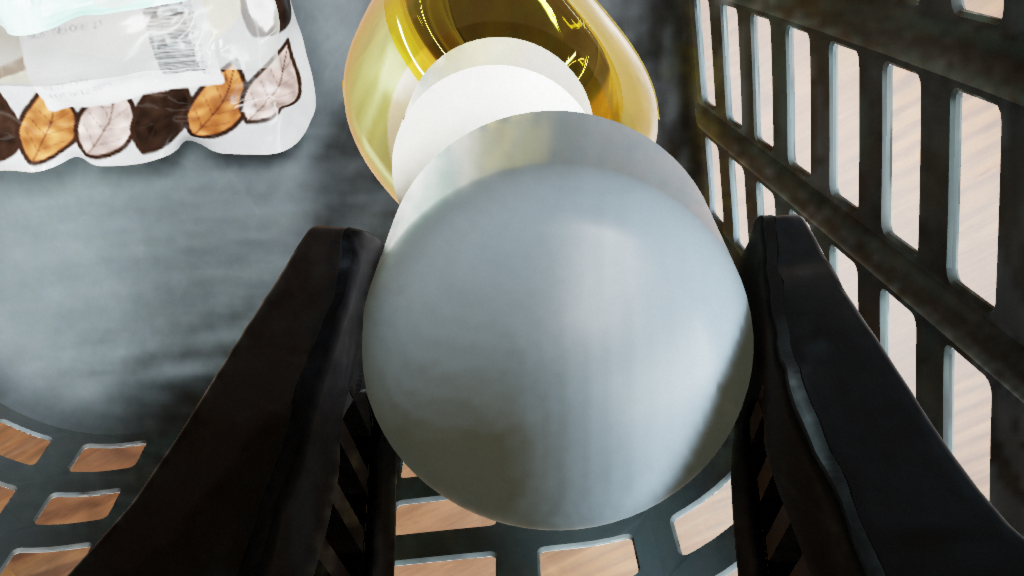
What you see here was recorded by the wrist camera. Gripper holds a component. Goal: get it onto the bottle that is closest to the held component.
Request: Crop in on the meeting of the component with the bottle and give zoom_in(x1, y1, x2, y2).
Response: zoom_in(310, 0, 870, 560)
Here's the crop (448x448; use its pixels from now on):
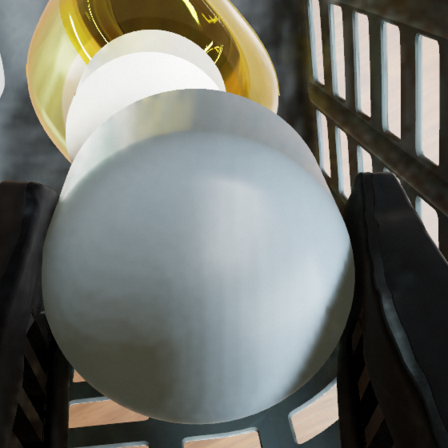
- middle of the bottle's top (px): x=148, y=137

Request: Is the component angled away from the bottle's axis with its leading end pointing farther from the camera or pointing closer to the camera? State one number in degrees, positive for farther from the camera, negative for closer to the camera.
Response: 0.3
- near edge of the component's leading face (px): x=197, y=87
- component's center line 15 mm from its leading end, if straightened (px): x=197, y=268
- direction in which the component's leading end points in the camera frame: [0.02, -0.36, 0.93]
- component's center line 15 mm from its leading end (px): x=195, y=267

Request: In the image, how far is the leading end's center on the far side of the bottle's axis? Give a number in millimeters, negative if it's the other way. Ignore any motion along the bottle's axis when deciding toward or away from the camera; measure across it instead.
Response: 2

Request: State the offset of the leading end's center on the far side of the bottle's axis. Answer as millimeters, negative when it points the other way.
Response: 2
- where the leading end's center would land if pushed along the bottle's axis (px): x=189, y=149

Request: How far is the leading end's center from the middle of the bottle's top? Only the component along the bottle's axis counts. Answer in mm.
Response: Hard to tell from nearly end-on: probably 31 to 46 mm. A side view would help.
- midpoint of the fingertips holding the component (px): x=195, y=210
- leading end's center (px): x=193, y=220
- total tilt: 0.6 degrees
